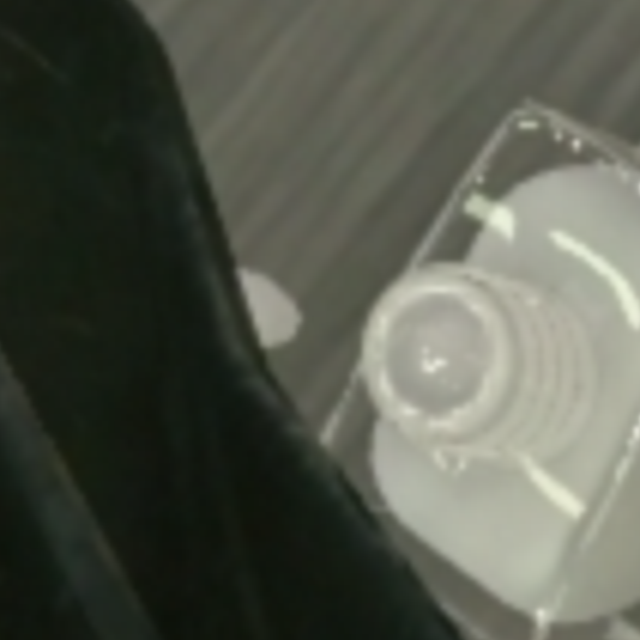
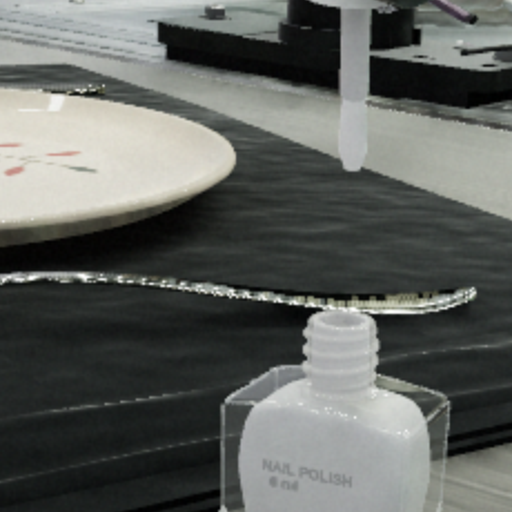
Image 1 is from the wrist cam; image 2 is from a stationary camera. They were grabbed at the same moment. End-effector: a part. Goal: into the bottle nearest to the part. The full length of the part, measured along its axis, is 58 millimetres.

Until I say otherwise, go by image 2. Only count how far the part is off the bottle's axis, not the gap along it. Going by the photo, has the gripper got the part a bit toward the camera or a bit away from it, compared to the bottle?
A bit away from the camera, 2 mm.
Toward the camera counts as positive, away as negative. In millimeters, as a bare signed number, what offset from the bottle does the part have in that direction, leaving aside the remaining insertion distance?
-2
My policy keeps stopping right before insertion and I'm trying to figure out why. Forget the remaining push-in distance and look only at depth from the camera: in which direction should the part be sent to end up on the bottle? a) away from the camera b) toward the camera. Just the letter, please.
b
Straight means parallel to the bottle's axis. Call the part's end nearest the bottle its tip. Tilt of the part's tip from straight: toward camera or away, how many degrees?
Away, 8°
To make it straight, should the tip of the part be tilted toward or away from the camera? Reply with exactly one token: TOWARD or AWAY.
TOWARD
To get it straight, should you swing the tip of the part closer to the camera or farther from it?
closer
